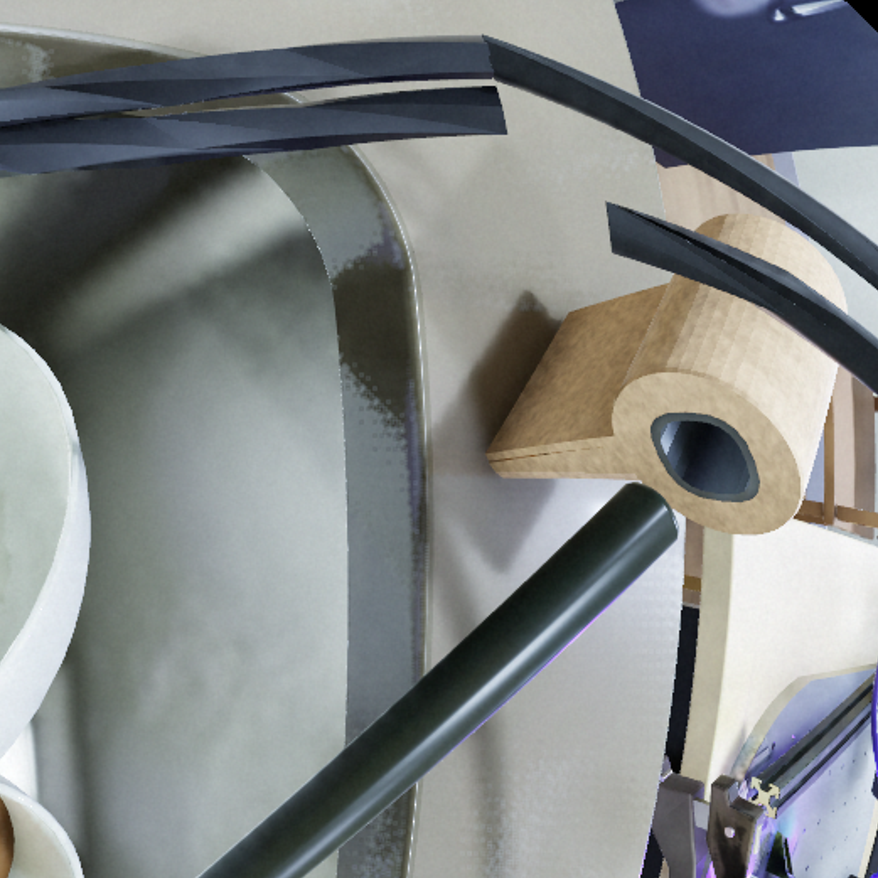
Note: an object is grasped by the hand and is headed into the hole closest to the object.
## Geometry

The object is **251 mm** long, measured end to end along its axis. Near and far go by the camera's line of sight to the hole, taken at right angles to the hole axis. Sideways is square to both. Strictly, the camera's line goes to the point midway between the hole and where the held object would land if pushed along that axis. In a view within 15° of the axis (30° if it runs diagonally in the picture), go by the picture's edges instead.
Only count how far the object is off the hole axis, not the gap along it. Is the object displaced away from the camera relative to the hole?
No

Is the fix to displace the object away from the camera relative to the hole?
Yes

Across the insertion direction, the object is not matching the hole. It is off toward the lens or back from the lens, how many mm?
Toward the lens, 8 mm.

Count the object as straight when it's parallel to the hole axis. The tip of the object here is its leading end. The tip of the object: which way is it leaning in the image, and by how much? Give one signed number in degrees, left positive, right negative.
-17°

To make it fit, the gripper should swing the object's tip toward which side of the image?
Left

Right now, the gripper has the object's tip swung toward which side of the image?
Right

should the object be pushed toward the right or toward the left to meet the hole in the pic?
toward the right

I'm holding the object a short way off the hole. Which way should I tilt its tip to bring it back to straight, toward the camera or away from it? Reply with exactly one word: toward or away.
away
